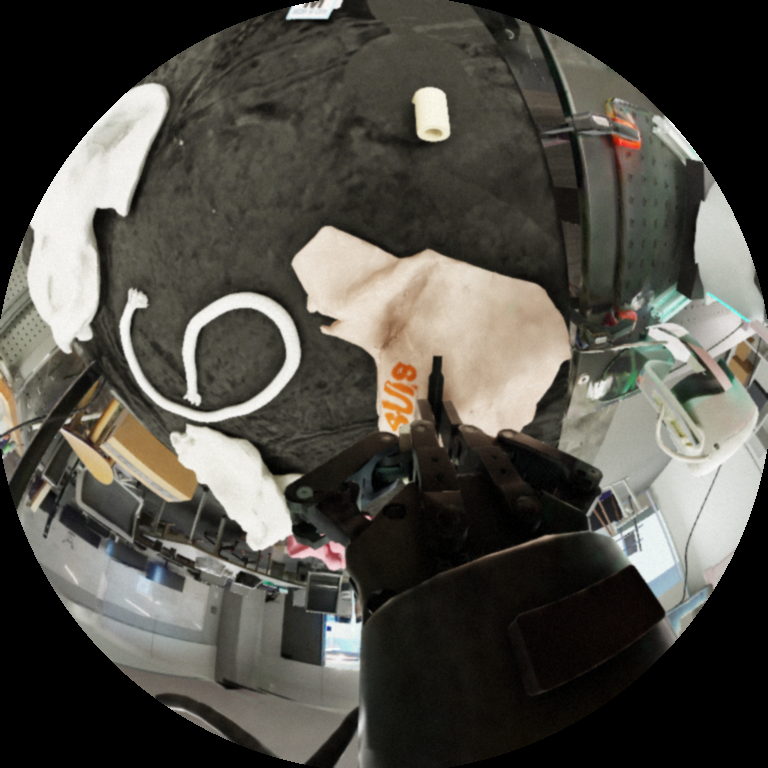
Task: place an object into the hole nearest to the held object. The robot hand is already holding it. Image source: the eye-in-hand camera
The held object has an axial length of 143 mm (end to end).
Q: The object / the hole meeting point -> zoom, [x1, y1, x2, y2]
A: [200, 100, 560, 460]
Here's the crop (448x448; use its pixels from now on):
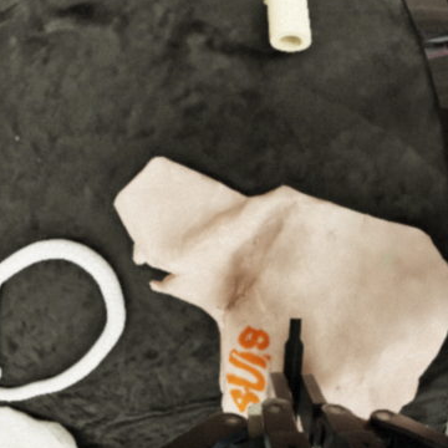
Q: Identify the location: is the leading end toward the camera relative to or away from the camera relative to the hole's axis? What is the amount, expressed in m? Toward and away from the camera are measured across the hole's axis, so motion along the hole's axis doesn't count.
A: away, 0.0063 m
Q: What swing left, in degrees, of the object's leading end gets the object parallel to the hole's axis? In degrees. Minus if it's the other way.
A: +0.7
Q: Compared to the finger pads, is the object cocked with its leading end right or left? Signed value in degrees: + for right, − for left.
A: +1.2
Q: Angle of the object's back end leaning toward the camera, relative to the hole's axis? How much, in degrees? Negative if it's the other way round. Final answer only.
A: +3.3
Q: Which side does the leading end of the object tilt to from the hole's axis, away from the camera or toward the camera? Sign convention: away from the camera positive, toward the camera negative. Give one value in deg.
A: +3.3
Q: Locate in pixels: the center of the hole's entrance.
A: [290, 41]
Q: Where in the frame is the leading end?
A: [295, 317]
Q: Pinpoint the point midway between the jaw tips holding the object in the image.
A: [287, 392]
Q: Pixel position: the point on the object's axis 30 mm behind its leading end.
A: [292, 376]
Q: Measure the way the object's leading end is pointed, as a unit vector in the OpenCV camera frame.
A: [0.01, -0.96, -0.27]
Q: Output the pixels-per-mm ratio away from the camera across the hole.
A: 1.0
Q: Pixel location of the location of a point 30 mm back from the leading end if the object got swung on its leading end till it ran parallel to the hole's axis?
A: [292, 375]
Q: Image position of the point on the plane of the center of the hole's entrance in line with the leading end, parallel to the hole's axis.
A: [291, 48]
